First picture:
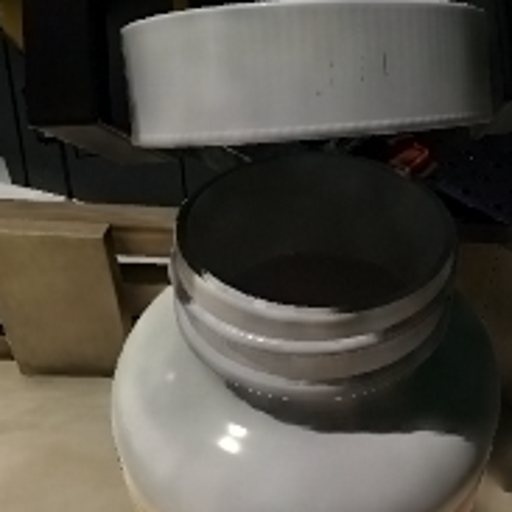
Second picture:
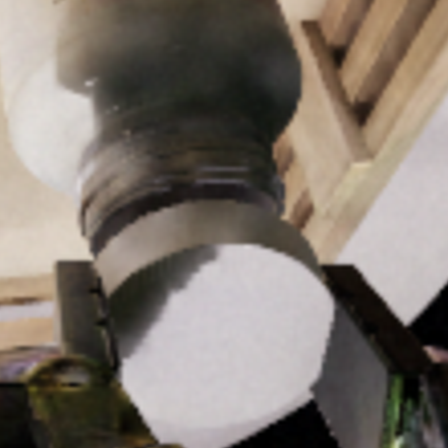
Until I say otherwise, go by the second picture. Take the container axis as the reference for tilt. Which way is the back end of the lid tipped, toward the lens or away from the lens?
Toward the lens

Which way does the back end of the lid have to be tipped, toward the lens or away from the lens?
Away from the lens
